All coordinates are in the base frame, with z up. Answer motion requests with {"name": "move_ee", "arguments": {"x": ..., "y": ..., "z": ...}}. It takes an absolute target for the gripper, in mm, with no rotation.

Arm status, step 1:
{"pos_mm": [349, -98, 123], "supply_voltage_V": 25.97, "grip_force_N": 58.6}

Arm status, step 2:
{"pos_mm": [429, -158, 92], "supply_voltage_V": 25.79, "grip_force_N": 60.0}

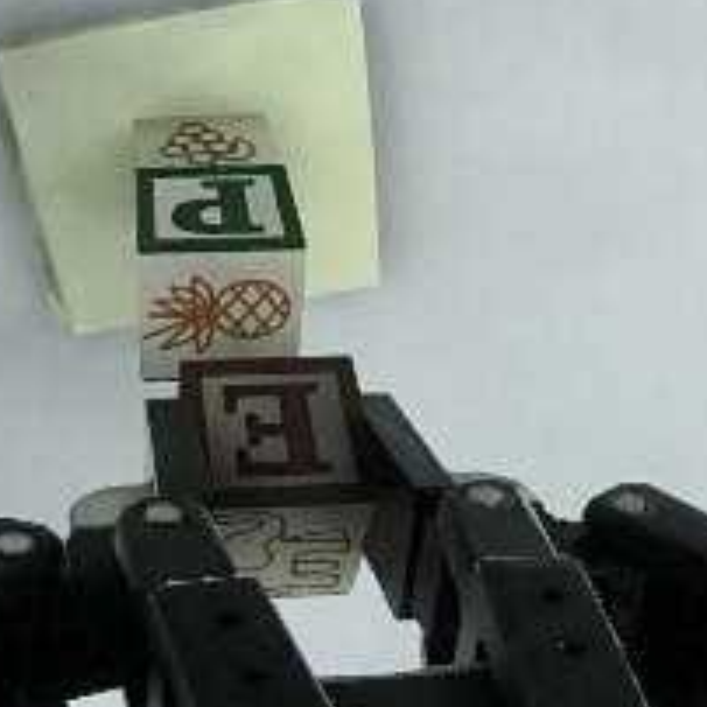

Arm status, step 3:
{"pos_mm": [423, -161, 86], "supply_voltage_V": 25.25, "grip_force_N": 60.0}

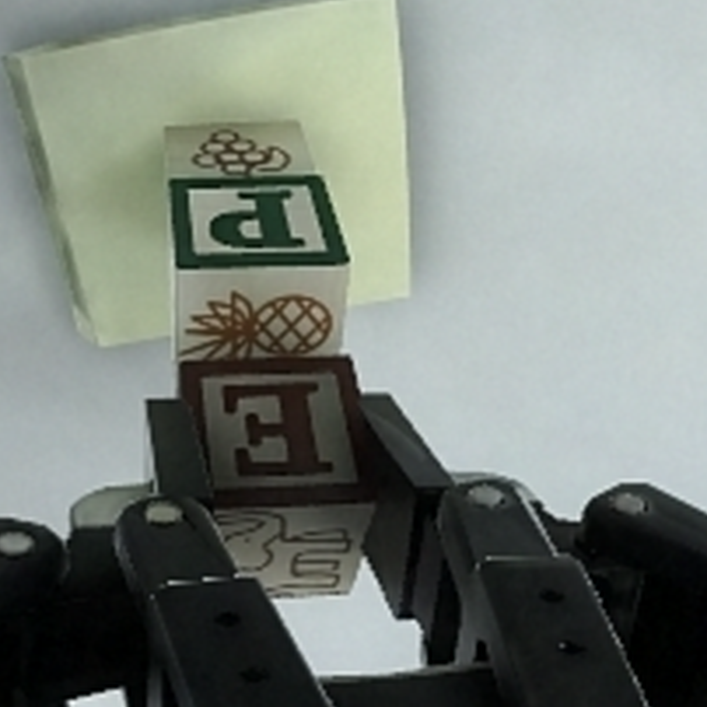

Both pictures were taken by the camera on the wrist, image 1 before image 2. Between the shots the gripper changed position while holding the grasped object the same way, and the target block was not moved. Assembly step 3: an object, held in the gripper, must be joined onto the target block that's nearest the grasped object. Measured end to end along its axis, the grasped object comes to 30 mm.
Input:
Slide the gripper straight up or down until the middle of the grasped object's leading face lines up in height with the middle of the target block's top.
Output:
{"name": "move_ee", "arguments": {"x": 423, "y": -161, "z": 81}}
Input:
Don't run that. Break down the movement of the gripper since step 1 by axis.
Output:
[74, -63, -37]
